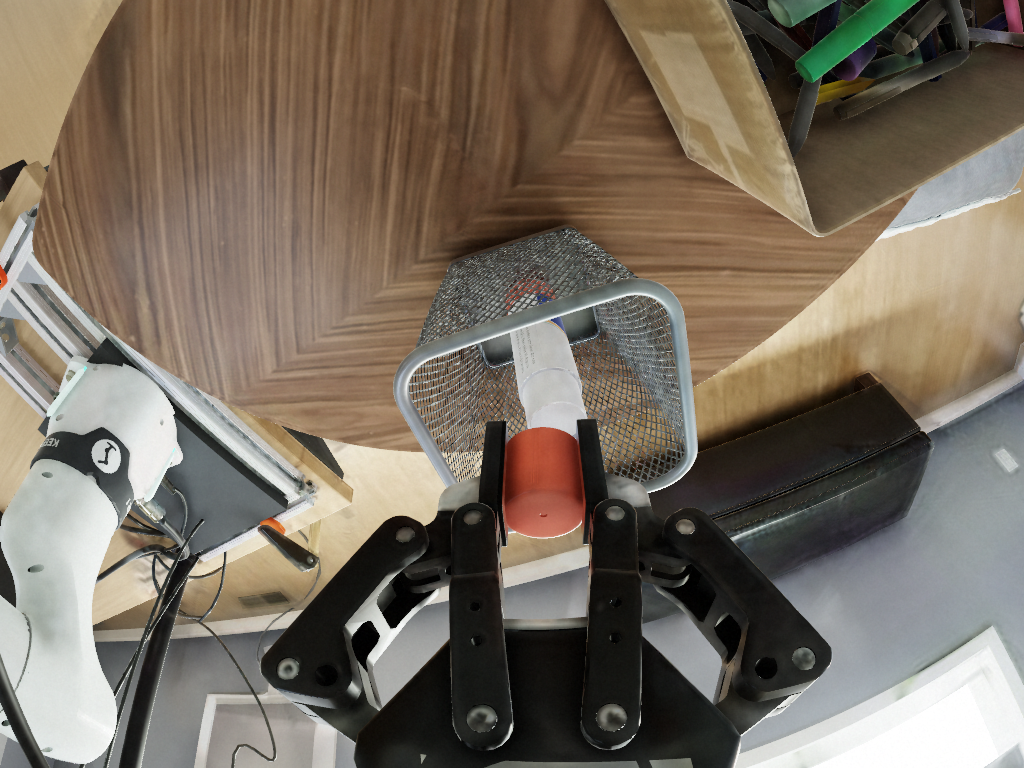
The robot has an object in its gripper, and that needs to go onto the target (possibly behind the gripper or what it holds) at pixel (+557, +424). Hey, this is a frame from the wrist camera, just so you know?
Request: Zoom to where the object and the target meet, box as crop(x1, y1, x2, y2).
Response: crop(400, 330, 630, 560)
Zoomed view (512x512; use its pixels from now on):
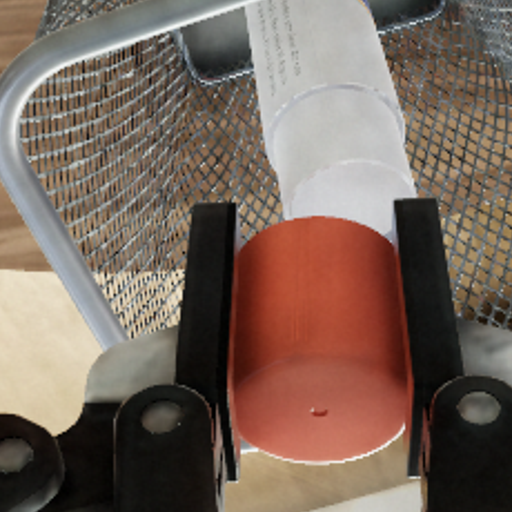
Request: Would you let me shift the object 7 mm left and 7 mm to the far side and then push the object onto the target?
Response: Not yet. That move goes the wrong way. Swing the object's back end 6.5° right, pivoting on its leading end. Shift the object 7 mm right and 7 mm to the far side. Then slide it straight on.
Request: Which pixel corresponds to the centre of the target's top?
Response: (351, 210)
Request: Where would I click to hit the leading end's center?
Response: (317, 278)
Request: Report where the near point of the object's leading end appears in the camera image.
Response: (304, 215)
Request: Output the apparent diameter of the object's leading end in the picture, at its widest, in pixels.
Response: 174
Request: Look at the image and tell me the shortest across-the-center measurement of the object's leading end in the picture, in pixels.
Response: 120
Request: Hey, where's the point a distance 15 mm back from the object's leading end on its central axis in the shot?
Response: (318, 352)
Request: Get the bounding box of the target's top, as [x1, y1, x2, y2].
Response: [284, 158, 417, 258]
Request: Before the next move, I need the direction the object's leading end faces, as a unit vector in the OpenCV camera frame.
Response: [0.03, -0.62, 0.79]
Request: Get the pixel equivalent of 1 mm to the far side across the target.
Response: 4.2
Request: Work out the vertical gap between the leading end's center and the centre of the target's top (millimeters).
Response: 20
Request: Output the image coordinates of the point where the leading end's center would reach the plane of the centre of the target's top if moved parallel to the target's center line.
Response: (302, 190)
